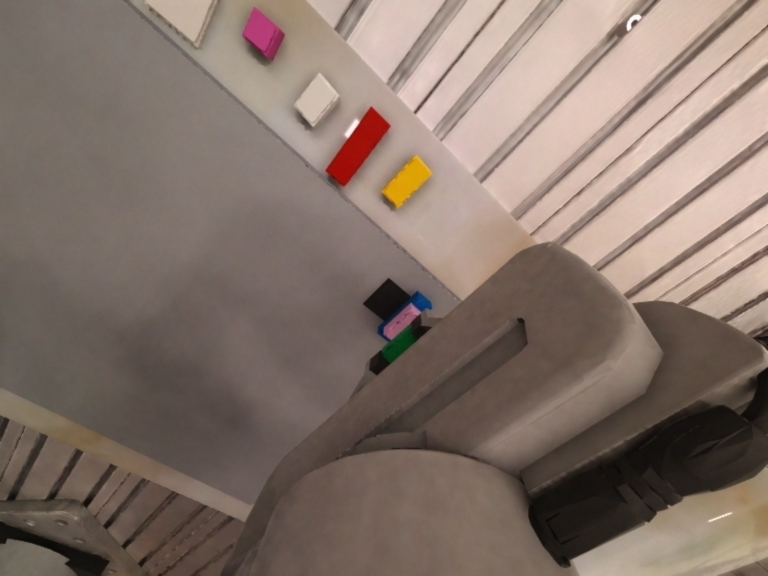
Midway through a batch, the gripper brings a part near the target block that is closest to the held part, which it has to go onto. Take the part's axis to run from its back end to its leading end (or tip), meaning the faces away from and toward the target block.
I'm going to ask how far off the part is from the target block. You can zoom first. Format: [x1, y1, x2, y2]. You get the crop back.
[360, 290, 470, 400]
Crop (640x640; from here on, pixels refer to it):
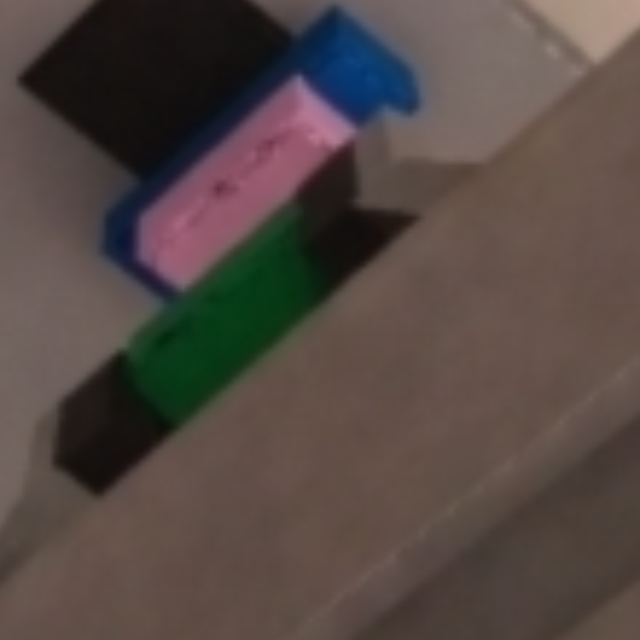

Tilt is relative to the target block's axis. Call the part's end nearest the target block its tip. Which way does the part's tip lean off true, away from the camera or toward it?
Away

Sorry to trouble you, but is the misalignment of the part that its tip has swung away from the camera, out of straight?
Yes

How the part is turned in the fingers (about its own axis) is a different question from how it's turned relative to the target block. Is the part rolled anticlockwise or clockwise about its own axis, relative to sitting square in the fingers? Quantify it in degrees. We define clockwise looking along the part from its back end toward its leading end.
Clockwise, 1°

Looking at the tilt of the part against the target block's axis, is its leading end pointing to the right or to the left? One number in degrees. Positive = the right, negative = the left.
+6

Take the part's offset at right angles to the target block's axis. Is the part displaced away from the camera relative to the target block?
No

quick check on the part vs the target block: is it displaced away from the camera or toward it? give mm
toward the camera, 2.4 mm

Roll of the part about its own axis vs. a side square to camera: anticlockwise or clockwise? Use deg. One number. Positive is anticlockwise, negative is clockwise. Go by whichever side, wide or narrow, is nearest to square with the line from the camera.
-36

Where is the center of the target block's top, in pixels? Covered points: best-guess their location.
[260, 228]

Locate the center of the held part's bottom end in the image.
[267, 301]

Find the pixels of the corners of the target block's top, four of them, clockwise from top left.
[145, 265], [302, 125], [378, 189], [221, 323]

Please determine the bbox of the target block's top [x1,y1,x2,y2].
[145, 125, 378, 323]

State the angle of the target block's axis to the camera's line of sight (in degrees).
34°

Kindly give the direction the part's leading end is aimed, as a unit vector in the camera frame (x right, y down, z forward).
[0.15, -0.27, 0.95]

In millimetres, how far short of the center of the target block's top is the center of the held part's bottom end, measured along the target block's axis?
19.6 mm

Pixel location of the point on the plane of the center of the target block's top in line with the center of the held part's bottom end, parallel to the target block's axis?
[261, 213]

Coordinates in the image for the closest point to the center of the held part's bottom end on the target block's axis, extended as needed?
[266, 317]
